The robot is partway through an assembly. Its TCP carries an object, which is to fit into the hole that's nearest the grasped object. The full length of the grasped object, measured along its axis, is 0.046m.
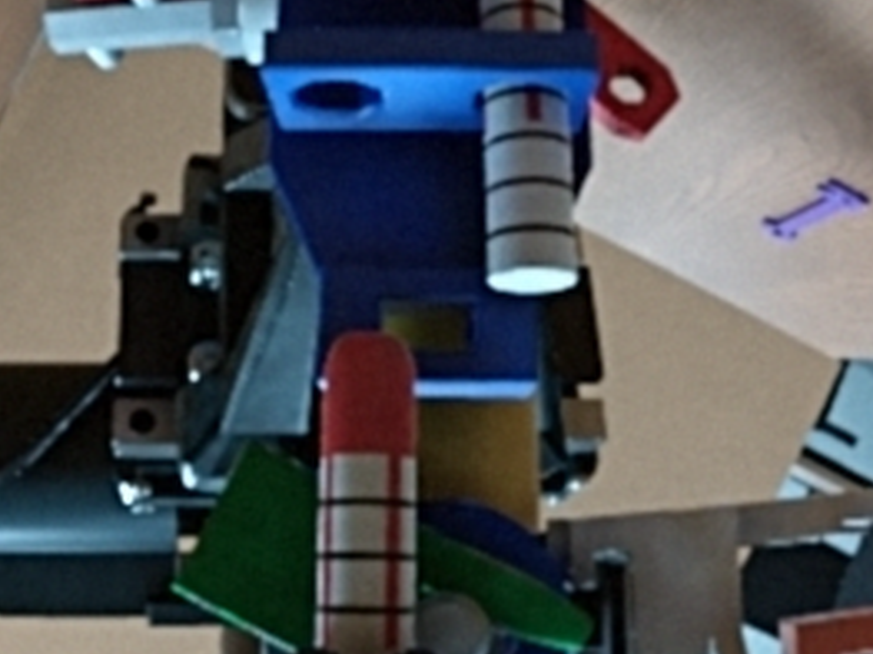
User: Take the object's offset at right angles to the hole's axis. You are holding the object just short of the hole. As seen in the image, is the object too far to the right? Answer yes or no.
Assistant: Yes

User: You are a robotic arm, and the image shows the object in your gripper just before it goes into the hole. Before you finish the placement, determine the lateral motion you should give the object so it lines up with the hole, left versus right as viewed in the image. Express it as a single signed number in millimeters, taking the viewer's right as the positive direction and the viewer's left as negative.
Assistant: -3.7 mm

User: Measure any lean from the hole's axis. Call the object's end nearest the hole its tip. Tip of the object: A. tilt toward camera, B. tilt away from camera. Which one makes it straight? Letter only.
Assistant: A

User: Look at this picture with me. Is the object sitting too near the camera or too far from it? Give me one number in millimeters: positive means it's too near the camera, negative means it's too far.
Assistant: +4.5 mm

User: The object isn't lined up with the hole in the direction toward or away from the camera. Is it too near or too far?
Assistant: Too near
